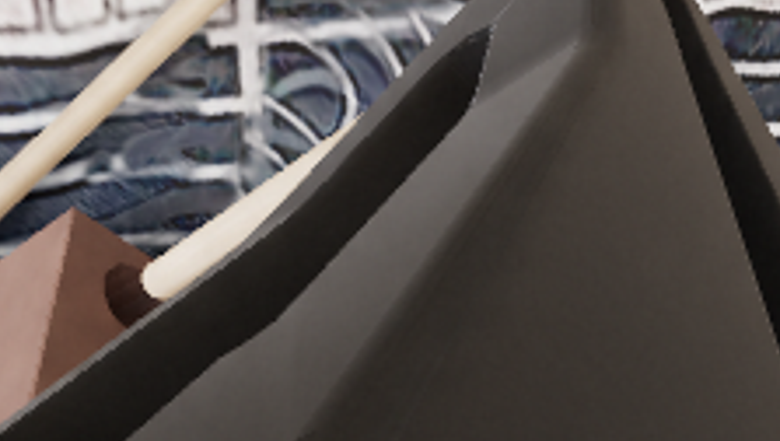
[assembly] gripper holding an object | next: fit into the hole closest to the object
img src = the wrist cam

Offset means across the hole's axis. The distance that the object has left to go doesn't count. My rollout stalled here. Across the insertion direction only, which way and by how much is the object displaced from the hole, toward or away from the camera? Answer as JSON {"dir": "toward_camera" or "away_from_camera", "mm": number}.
{"dir": "toward_camera", "mm": 4}
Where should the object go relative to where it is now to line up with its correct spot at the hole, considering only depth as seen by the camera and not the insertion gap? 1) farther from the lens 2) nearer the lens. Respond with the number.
1
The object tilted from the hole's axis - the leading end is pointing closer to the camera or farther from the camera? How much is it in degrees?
Farther, 16°
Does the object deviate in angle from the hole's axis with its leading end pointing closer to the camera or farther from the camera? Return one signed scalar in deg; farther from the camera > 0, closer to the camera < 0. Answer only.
16
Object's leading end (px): [157, 282]
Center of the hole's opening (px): [133, 298]
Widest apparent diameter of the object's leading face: 39 px
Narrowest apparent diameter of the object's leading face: 31 px
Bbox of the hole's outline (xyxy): [103, 264, 162, 334]
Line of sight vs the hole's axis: 50°
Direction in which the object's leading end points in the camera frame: [-0.57, 0.36, 0.74]
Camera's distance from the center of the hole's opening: 15.2 cm
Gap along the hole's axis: 8 mm
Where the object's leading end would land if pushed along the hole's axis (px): [117, 307]
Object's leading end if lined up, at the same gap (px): [173, 273]
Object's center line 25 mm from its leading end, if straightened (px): [294, 195]
